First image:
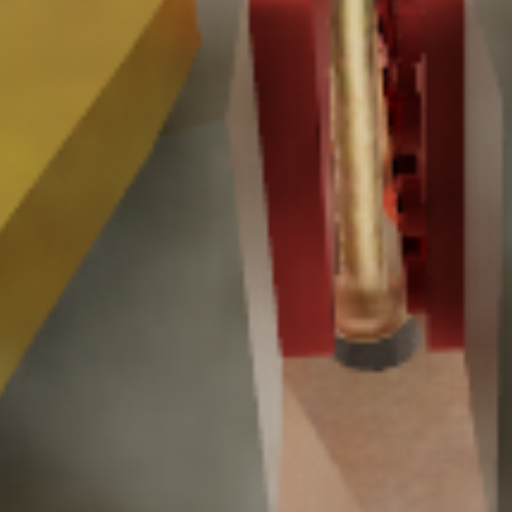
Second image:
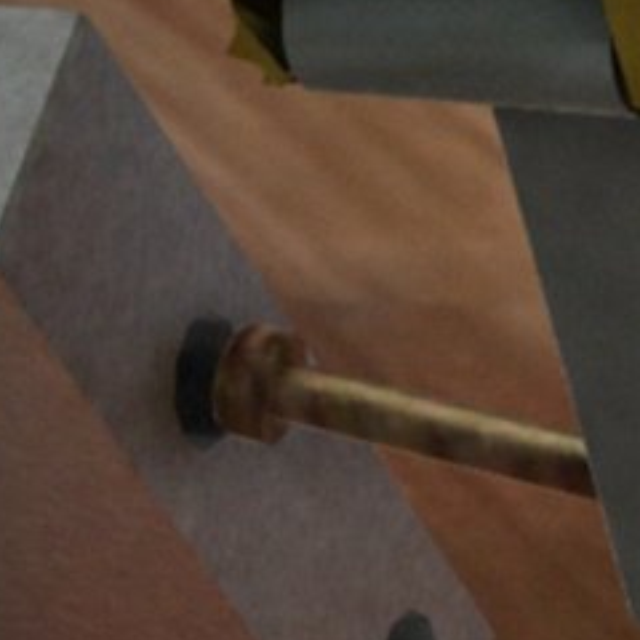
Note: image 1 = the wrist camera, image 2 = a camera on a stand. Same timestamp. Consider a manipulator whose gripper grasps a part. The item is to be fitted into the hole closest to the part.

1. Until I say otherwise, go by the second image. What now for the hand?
Tilt the part's back end 9.3° up in the image and 6.3° towards the camera, pivoting on its leading end. Then slide it straight in.
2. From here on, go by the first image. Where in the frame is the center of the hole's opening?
[371, 336]
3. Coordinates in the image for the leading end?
[366, 323]
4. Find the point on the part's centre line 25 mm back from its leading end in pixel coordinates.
[354, 91]
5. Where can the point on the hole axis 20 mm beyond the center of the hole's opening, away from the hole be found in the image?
[361, 174]
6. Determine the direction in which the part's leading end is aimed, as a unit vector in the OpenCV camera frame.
[0.06, 0.95, 0.30]
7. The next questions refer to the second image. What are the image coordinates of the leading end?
[232, 376]
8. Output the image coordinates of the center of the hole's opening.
[207, 380]
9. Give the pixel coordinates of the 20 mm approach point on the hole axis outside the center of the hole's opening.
[450, 399]
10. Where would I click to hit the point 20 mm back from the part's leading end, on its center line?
[481, 440]
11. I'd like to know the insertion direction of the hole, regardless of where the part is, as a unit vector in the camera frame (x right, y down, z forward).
[-0.90, -0.07, 0.44]
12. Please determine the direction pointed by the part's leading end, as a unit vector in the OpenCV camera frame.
[-0.91, -0.23, 0.33]
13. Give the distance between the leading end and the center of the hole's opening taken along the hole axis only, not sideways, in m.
0.002 m
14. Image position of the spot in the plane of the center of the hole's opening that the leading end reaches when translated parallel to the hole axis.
[209, 374]
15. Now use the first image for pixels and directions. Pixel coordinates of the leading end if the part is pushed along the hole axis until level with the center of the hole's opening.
[367, 338]
